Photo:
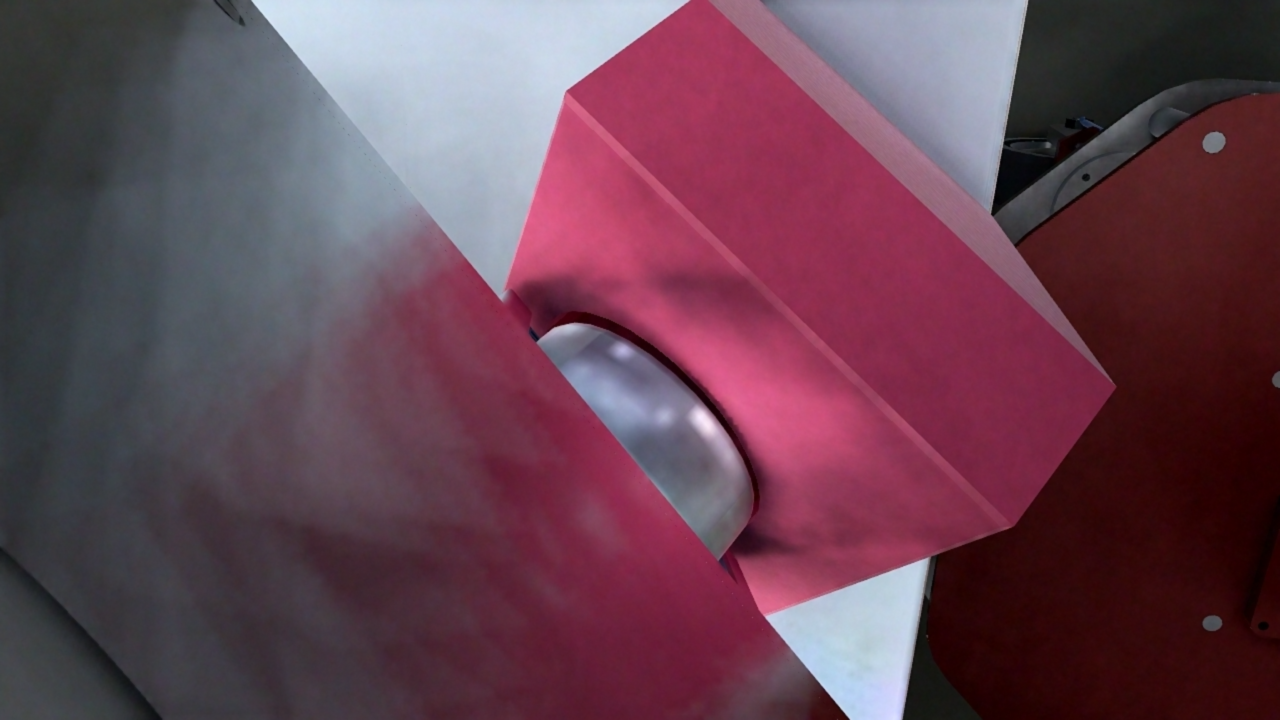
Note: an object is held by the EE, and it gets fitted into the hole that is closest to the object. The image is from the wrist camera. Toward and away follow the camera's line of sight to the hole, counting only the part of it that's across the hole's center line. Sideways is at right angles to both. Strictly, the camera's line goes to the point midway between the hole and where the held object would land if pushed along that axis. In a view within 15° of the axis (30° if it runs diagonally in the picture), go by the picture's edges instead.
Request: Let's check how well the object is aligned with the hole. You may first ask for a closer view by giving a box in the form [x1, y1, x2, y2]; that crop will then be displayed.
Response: [440, 210, 860, 630]
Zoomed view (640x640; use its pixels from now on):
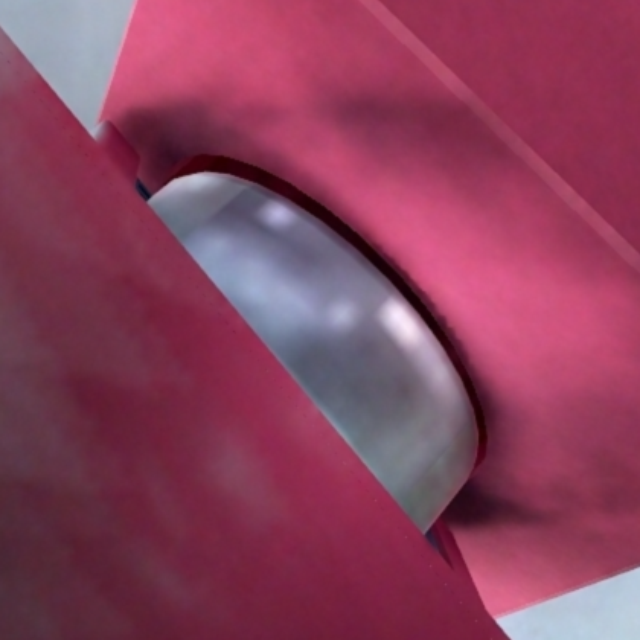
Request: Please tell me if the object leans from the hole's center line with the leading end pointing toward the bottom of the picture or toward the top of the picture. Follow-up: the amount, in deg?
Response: up, 1 deg
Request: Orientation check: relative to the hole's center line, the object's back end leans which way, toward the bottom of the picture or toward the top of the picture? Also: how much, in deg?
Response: down, 1 deg
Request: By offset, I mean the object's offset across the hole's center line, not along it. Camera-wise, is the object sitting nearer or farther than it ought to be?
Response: nearer
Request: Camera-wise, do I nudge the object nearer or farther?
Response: farther
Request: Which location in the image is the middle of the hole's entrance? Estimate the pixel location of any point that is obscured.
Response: [315, 326]
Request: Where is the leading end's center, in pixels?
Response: [318, 328]
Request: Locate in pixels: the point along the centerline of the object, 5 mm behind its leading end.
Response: [288, 359]
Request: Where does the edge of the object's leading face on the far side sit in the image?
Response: [267, 378]
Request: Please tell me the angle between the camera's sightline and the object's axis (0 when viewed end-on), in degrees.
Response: 67 deg
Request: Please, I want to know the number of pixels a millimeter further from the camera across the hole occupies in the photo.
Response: 3.6
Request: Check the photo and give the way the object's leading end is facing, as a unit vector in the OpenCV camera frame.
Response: [0.65, -0.63, 0.42]
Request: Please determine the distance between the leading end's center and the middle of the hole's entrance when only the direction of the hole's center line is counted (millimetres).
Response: 1.1 mm
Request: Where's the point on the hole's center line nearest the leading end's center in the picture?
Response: [308, 333]
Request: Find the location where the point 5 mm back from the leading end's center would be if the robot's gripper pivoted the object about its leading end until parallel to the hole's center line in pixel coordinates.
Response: [287, 358]
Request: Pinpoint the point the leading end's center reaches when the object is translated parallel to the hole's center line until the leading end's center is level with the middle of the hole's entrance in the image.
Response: [325, 321]
